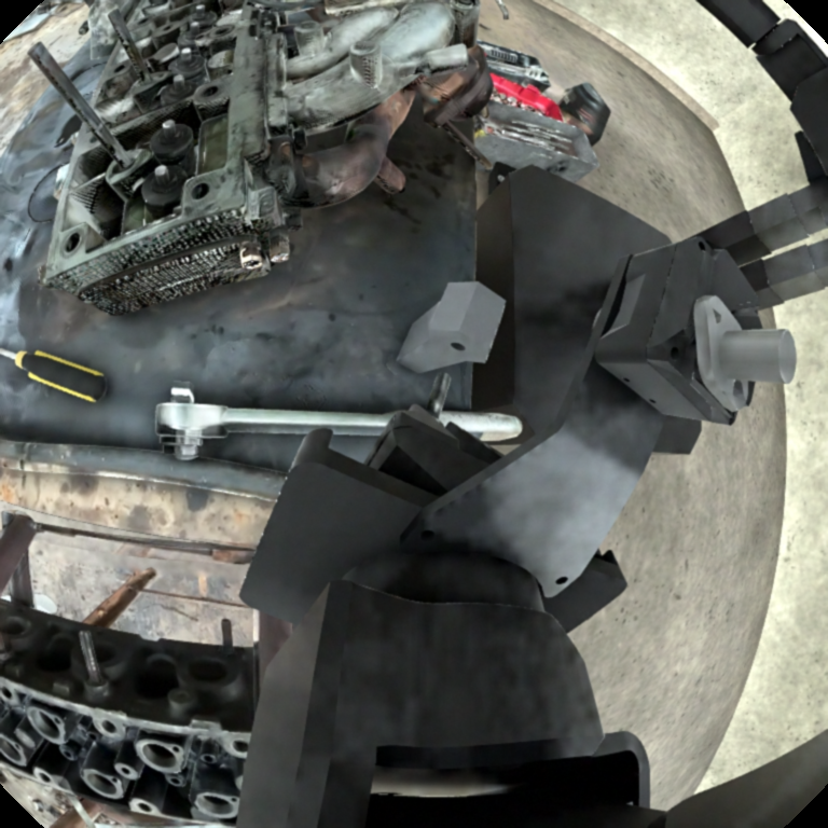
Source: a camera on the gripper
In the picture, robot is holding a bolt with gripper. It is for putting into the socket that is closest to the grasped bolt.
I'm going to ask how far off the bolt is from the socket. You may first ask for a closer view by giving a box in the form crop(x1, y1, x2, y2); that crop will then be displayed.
crop(390, 330, 500, 440)
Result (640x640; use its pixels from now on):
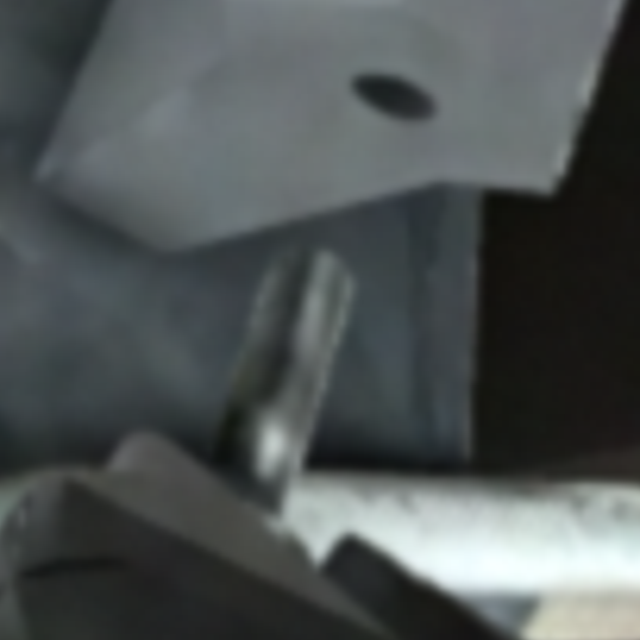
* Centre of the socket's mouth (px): (394, 97)
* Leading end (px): (311, 276)
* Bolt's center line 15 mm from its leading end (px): (274, 394)
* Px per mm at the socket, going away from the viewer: 4.3
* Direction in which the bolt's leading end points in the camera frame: [0.26, -0.75, 0.60]
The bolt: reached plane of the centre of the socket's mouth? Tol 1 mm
No
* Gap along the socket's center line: 18.5 mm
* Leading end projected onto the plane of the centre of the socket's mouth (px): (378, 103)
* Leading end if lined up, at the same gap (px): (326, 271)
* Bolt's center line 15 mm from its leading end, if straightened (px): (252, 423)
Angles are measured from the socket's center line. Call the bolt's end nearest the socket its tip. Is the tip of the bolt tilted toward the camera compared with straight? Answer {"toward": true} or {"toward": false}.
{"toward": false}
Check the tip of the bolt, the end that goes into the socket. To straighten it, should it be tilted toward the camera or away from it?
Toward the camera
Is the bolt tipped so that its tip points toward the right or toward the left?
Its tip points toward the left.
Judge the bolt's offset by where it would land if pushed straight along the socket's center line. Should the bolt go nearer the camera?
Yes
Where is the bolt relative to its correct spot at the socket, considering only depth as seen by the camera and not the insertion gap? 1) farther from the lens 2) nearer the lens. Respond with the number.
1
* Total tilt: 25°
